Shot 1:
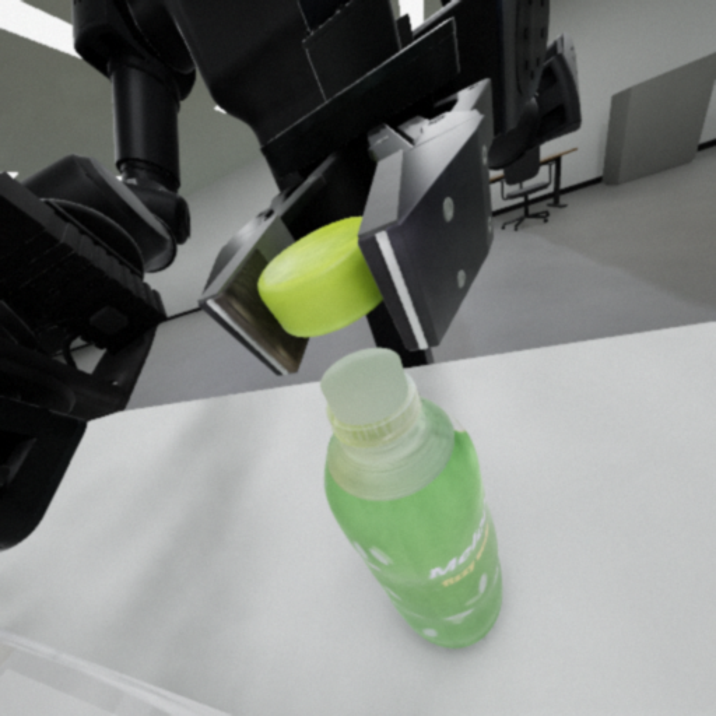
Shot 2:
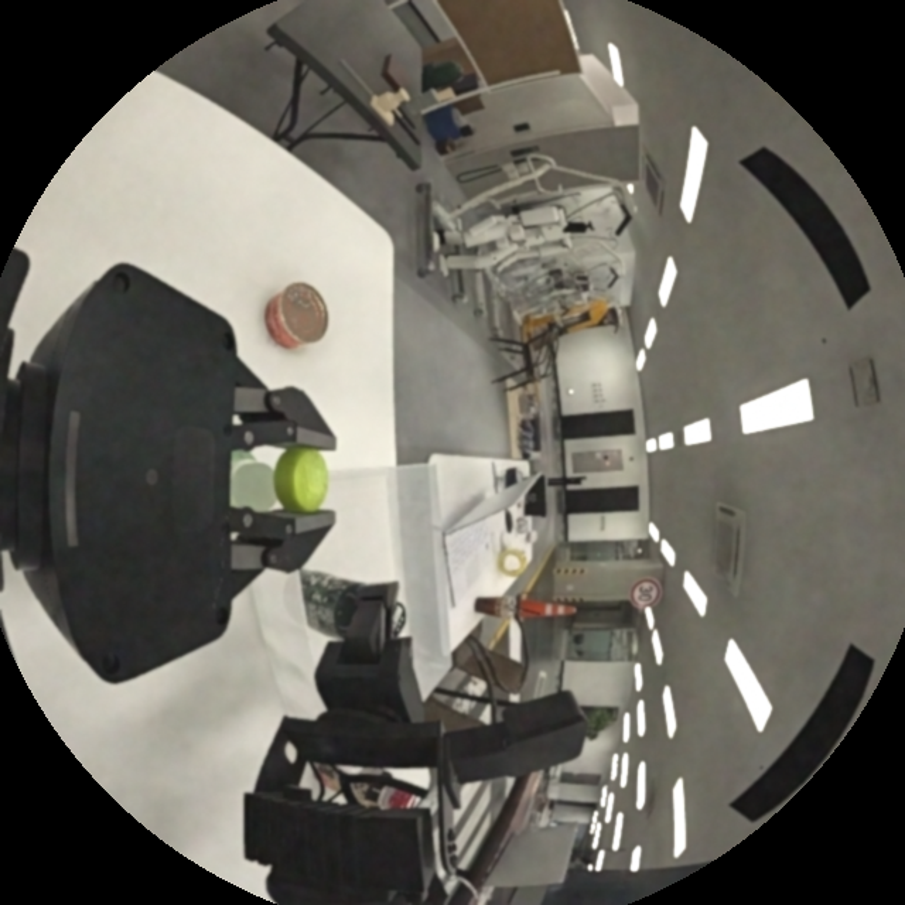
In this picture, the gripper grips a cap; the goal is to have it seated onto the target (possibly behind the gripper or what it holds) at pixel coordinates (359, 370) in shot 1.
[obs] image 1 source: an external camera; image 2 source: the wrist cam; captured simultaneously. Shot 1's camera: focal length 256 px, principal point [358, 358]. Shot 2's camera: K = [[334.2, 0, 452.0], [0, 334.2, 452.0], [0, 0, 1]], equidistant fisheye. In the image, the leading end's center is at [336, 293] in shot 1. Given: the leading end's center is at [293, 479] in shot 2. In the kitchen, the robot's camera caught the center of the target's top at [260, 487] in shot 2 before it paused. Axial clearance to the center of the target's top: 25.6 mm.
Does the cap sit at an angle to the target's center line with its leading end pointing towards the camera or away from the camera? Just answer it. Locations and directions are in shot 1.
Away
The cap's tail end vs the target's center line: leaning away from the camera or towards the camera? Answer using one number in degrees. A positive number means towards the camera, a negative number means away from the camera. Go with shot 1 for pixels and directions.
11.7
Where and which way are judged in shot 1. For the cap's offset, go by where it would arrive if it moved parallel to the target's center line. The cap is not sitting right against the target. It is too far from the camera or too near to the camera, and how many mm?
Too near to the camera, by 4.4 mm.
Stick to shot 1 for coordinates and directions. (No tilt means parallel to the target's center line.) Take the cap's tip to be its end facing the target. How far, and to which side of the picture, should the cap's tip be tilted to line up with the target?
7.3° to the left
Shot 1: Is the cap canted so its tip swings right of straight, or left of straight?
Right
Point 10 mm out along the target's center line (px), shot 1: [348, 343]
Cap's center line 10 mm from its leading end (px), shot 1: [316, 256]
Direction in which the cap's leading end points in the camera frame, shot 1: [0.40, 0.66, 0.64]
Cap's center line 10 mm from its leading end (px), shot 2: [310, 479]
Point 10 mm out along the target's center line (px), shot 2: [270, 487]
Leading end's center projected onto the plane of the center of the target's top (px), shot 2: [265, 480]
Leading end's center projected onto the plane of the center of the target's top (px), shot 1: [368, 375]
